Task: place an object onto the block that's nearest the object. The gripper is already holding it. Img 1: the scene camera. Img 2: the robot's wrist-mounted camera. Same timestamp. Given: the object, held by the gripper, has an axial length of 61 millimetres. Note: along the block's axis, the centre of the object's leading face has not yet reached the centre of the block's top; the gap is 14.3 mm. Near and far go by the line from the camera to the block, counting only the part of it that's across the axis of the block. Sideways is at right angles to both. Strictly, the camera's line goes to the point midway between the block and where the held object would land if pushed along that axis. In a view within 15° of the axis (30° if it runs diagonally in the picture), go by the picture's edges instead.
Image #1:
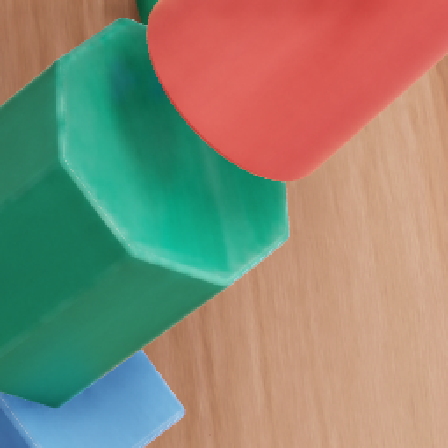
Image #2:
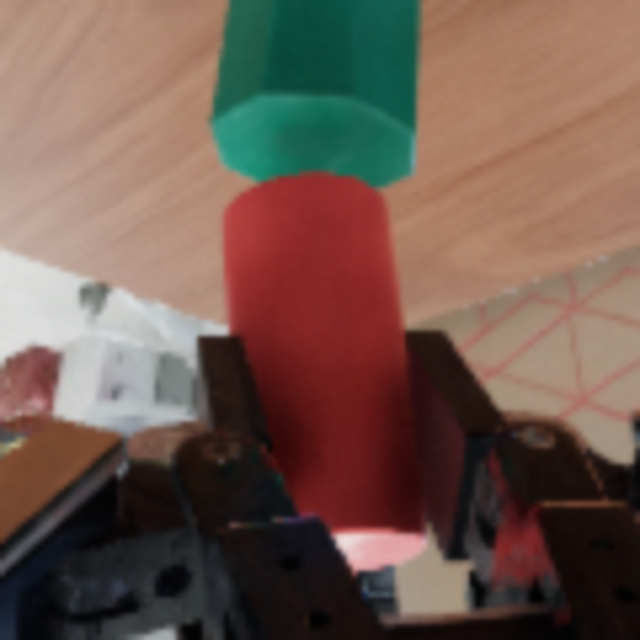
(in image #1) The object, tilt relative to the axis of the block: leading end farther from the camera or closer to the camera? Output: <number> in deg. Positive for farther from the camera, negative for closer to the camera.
-10
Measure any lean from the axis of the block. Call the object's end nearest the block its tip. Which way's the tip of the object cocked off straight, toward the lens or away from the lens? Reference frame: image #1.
Toward
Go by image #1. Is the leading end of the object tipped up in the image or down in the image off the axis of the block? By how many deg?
4° down
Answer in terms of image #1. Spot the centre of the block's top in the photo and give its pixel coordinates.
(177, 147)
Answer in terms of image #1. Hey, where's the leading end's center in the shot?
(233, 89)
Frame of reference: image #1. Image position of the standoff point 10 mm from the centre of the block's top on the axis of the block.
(222, 112)
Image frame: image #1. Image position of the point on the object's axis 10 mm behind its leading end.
(283, 43)
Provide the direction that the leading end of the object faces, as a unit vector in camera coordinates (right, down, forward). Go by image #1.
[-0.64, 0.55, 0.54]
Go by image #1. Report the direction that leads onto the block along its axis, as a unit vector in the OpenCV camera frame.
[-0.60, 0.43, 0.68]
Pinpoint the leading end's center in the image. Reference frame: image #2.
(305, 217)
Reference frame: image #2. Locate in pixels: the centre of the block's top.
(314, 152)
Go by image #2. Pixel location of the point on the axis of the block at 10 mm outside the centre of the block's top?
(310, 199)
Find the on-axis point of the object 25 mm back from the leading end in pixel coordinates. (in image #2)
(317, 345)
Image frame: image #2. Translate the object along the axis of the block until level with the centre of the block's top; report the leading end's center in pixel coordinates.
(311, 147)
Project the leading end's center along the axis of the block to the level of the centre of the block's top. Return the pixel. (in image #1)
(168, 139)
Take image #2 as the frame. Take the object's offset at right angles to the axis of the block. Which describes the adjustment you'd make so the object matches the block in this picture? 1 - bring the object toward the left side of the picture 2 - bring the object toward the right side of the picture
2
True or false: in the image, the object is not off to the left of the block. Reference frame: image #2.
False
